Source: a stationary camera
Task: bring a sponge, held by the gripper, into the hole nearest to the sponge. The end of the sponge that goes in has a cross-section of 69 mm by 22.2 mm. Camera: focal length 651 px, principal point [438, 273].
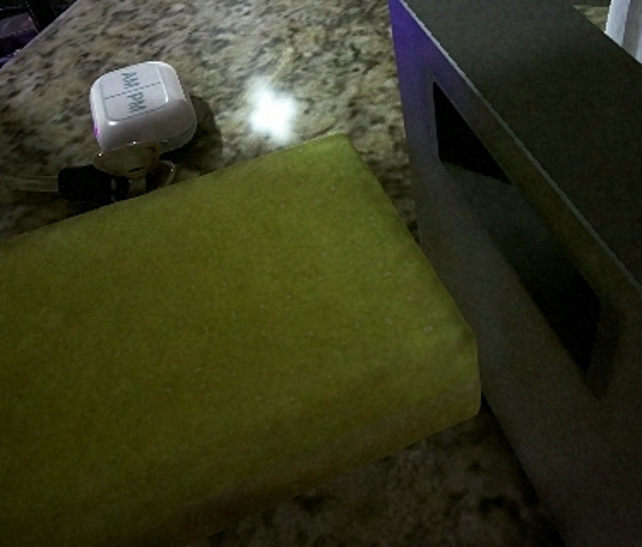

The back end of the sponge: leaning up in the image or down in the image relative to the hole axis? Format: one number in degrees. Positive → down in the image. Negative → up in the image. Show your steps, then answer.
Leading end at [408, 251]
50 mm back along its center line: [160, 345]
If it were straight, that would be at [160, 340]
The difference has a component of 4.1 px down in the image
At about 5.4 px/mm, that's 4.1 / 5.4 = 0.8 mm
Its back end leans asin(0.8 / 50) = 1° that way, so its leading end points up in the image
=> 1

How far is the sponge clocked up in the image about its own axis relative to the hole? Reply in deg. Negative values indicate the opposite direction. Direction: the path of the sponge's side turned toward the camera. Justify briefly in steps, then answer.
Across its leading end, its midline runs from [401, 210] to [415, 288]
Matched to the hole, that would run from [403, 212] to [413, 285]
So it's rolled about 5° up in the image
=> 5

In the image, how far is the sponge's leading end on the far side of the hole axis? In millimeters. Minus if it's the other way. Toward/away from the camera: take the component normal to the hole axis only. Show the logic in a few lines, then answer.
Leading end at [408, 251], hole at [502, 213]
Gap along the axis ≈ 20.7 mm
Pushed straight in, it lands at [501, 218]
Its miss has a component of 2.7 px away from the camera
Scale that way ≈ 1.56 px/mm
Offset = 2.7 / 1.56 = 1.7 mm
=> 1.7

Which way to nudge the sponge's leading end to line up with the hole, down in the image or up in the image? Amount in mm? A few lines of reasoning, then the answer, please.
Leading end at [408, 251], hole at [502, 213]
Gap along the axis ≈ 20.7 mm
Pushed straight in, it lands at [501, 218]
Its miss has a component of 4.1 px down in the image
Scale that way ≈ 4.83 px/mm
Offset = 4.1 / 4.83 = 0.8 mm
=> up, 0.8 mm

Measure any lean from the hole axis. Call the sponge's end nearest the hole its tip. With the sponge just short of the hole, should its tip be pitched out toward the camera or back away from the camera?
Out toward the camera

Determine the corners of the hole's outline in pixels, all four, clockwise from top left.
[431, 77], [602, 300], [586, 377], [438, 159]

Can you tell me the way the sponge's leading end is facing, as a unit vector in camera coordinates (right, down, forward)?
[0.91, -0.35, 0.23]

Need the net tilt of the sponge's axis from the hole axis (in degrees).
2 degrees
